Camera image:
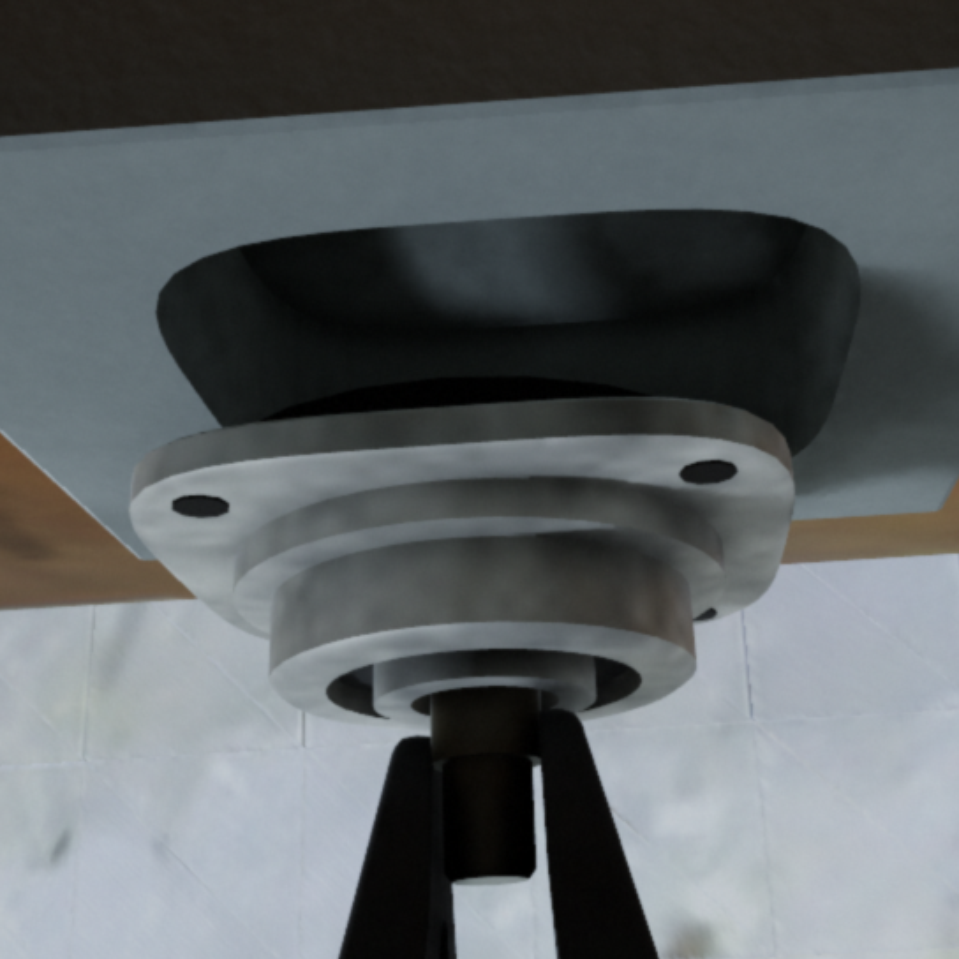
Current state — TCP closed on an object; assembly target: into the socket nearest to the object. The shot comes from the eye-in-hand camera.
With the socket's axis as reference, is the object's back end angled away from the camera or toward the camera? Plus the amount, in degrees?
1° toward
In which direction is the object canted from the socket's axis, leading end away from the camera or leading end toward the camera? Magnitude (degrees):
1° away
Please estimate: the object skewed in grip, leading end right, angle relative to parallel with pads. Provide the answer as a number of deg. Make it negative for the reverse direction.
+2
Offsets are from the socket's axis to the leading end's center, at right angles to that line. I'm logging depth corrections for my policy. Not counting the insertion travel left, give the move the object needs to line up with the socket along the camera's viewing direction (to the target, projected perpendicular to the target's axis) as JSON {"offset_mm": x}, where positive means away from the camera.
{"offset_mm": -7.8}
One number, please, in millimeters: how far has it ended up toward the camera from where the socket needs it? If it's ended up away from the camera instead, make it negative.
-7.8 mm
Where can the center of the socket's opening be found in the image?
[523, 386]
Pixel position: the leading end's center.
[479, 494]
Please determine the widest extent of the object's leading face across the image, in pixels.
552
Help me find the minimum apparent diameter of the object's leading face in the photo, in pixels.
200
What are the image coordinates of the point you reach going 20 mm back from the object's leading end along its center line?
[485, 702]
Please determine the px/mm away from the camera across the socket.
4.6
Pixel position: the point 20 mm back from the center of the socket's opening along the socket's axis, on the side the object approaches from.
[531, 596]
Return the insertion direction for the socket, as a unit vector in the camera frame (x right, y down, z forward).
[-0.05, -0.93, 0.37]
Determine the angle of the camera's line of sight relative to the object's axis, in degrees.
69
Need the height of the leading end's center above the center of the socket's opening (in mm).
7.5
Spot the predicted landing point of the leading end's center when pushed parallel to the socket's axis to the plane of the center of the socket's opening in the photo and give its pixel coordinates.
[477, 421]
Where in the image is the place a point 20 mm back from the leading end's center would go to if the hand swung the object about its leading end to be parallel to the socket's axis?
[484, 703]
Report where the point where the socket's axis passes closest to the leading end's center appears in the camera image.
[526, 462]
